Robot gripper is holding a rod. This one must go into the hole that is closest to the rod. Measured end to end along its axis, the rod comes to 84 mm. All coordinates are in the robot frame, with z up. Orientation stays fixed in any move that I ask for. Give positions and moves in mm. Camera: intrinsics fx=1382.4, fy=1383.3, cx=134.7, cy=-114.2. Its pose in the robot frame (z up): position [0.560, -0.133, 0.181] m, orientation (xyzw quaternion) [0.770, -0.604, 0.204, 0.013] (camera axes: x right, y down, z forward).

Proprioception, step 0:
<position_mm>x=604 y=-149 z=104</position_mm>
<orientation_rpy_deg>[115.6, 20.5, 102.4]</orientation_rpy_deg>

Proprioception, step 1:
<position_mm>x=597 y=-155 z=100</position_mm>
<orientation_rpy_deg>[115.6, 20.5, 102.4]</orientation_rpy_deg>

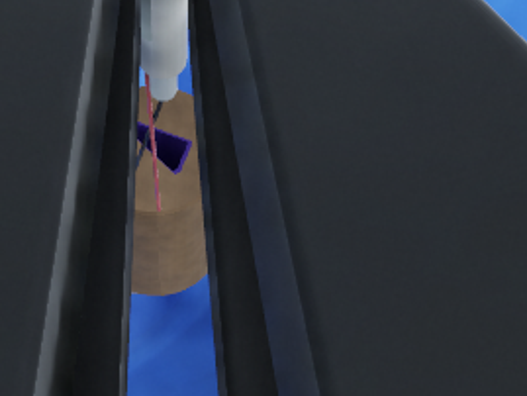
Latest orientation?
[115.6, 20.5, 102.4]
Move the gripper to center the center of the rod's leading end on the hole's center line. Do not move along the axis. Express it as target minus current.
x=8 y=-1 z=-3
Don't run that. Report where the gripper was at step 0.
x=604 y=-149 z=104
